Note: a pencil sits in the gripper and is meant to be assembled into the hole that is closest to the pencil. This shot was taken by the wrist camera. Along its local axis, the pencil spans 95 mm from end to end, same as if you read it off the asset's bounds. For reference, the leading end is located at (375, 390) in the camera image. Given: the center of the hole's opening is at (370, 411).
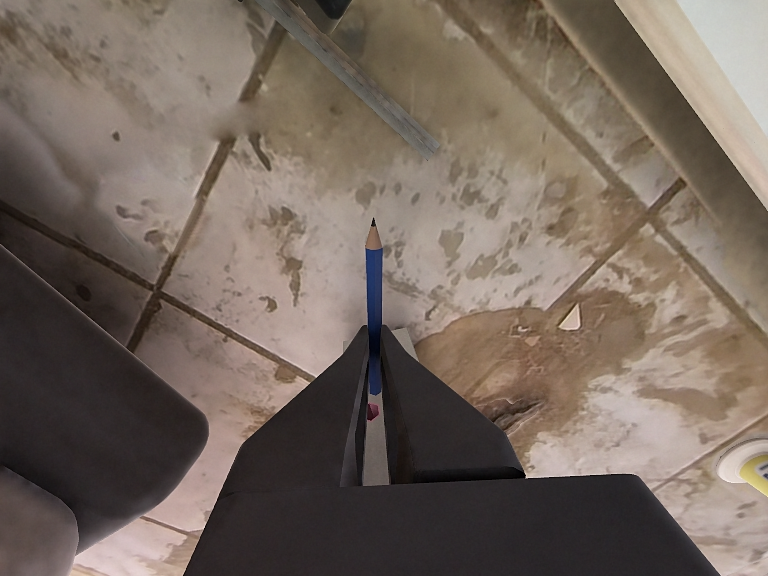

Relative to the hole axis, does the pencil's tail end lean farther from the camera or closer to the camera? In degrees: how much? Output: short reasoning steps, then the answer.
Leading end at (375, 390)
50 mm back along its center line: (374, 317)
If it were straight, that would be at (355, 323)
The difference has a component of 0.3 px farther from the camera
At about 1.42 px/mm, that's 0.3 / 1.42 = 0.2 mm
Its tail end leans asin(0.2 / 50) = 0° that way
Answer: 0°
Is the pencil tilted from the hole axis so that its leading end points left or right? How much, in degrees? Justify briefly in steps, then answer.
Leading end at (375, 390)
50 mm back along its center line: (374, 317)
If it were straight, that would be at (355, 323)
The difference has a component of 19.3 px right
At about 2.23 px/mm, that's 19.3 / 2.23 = 8.7 mm
Its tail end leans asin(8.7 / 50) = 10° that way, so its leading end points left
Answer: Left, 10°
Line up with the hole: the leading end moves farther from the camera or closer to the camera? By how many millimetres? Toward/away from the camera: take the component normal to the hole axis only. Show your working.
Leading end at (375, 390), hole at (370, 411)
Gap along the axis ≈ 28.6 mm
Pushed straight in, it lands at (382, 417)
Its miss has a component of 10.1 px closer to the camera
Scale that way ≈ 1.51 px/mm
Offset = 10.1 / 1.51 = 6.7 mm
Answer: Farther, 6.7 mm
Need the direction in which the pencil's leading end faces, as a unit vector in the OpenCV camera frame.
[-0.01, 0.87, 0.50]
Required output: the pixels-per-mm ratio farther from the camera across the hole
1.5
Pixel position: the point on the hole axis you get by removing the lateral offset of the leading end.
(361, 384)
